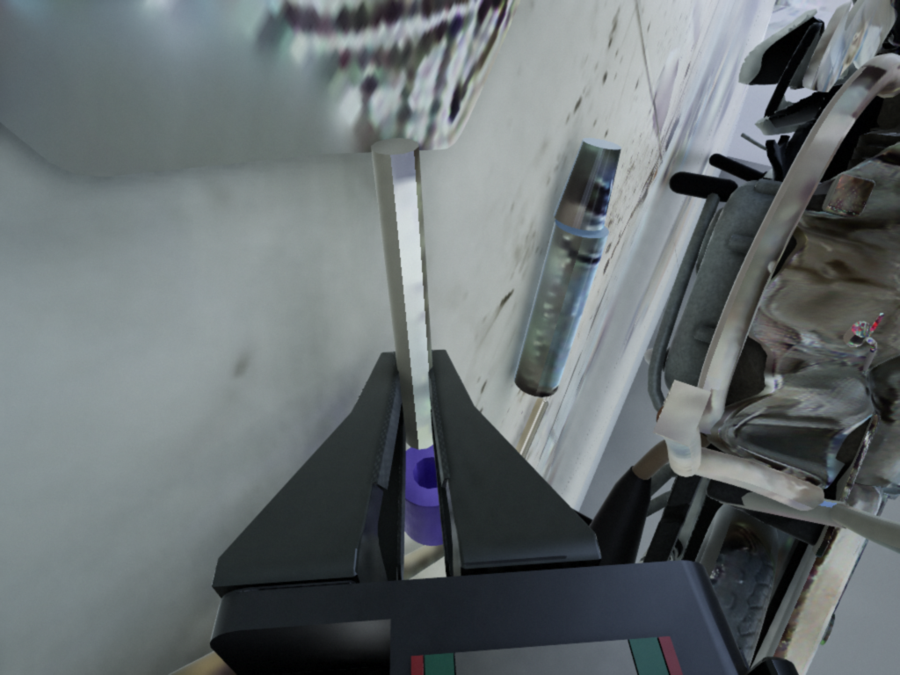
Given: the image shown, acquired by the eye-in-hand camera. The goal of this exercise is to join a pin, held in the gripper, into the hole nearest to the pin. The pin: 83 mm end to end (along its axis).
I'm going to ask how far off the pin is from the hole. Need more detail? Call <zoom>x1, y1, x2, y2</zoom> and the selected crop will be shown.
<zoom>330, 340, 530, 540</zoom>
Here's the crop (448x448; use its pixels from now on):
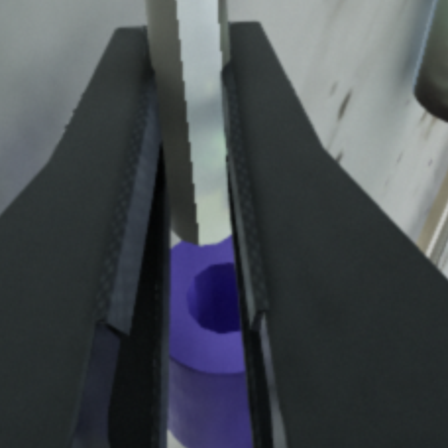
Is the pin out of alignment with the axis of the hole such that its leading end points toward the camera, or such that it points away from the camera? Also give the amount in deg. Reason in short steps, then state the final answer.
Leading end at (204, 217)
30 mm back along its center line: (188, 41)
If it were straight, that would be at (192, 66)
The difference has a component of 27.3 px away from the camera
At about 6.8 px/mm, that's 27.3 / 6.8 = 4.0 mm
Its back end leans asin(4.0 / 30) = 8° that way, so its leading end points toward the camera
=> 8° toward
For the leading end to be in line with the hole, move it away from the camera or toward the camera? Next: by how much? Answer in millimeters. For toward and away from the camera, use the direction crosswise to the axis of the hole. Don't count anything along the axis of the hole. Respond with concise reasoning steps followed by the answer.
Leading end at (204, 217), hole at (225, 297)
Gap along the axis ≈ 16.4 mm
Pushed straight in, it lands at (209, 282)
Its miss has a component of 16.2 px away from the camera
Scale that way ≈ 6.49 px/mm
Offset = 16.2 / 6.49 = 2.5 mm
=> 2.5 mm toward
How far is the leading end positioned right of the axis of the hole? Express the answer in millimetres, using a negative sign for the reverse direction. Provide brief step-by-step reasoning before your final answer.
Leading end at (204, 217), hole at (225, 297)
Gap along the axis ≈ 16.4 mm
Pushed straight in, it lands at (209, 282)
Its miss has a component of 14.8 px left
Scale that way ≈ 7.24 px/mm
Offset = 14.8 / 7.24 = 2.0 mm
=> -2.0
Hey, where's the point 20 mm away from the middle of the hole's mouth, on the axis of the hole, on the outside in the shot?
(220, 216)
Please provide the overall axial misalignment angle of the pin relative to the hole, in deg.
8
